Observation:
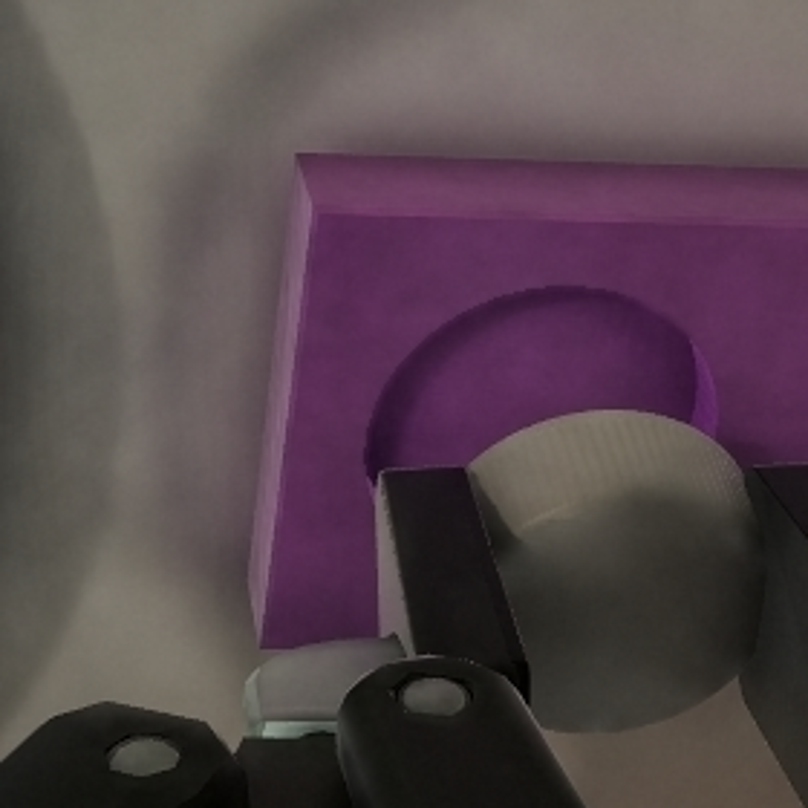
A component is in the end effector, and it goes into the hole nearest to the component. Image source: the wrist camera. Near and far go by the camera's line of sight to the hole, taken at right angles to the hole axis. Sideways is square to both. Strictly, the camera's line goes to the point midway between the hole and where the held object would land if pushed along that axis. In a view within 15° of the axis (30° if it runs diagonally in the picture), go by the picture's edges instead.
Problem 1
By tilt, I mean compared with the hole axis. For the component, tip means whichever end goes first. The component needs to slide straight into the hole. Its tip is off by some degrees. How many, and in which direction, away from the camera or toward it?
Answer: 3 degrees, toward the camera.
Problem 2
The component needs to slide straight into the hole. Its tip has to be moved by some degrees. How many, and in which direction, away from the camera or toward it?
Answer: 3 degrees, away from the camera.
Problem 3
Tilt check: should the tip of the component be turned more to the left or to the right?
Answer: left
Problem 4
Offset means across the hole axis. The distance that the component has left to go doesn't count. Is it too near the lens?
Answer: Yes
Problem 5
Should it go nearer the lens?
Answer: No
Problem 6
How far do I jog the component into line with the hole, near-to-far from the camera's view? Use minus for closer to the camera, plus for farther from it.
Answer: +2.0 mm
